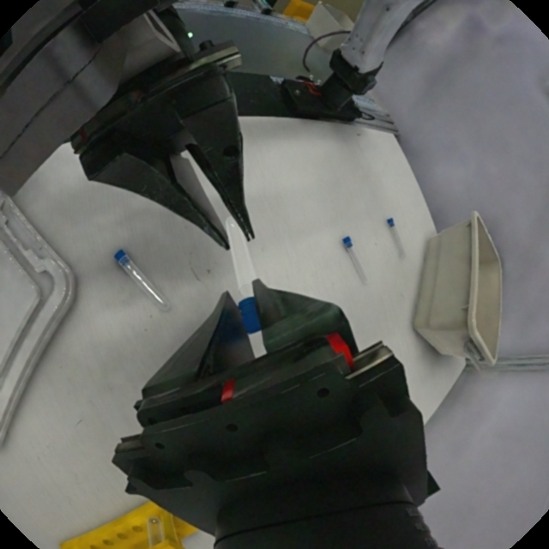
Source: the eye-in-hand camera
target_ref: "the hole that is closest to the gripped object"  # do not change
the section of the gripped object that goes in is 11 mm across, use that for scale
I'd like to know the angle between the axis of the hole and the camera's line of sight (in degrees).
50 degrees

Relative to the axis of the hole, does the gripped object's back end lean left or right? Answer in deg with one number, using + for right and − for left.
8

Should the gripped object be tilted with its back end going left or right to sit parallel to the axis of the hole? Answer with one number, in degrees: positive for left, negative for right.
8

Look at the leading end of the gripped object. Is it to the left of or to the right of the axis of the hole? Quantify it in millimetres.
Left, 3 mm

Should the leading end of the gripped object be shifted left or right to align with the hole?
Right

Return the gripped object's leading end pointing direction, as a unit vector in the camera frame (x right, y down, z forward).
[-0.40, -0.86, 0.30]

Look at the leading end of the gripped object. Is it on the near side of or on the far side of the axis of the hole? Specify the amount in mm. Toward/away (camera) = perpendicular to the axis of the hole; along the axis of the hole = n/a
Near side, 7 mm

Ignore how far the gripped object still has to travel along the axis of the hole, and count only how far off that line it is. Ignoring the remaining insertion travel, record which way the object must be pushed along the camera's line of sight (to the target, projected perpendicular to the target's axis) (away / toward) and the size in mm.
Away, 7 mm

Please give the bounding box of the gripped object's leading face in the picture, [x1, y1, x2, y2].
[236, 295, 256, 305]

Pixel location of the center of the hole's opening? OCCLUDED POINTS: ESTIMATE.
(249, 290)

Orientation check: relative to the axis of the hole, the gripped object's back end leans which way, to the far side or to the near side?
Far side

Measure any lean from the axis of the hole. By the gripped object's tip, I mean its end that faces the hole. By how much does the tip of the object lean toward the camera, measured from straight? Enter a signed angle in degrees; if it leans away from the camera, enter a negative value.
23°

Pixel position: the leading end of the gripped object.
(246, 300)

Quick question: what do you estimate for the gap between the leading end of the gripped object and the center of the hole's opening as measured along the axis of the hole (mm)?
12 mm

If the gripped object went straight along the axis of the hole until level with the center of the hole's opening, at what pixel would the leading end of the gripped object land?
(242, 283)
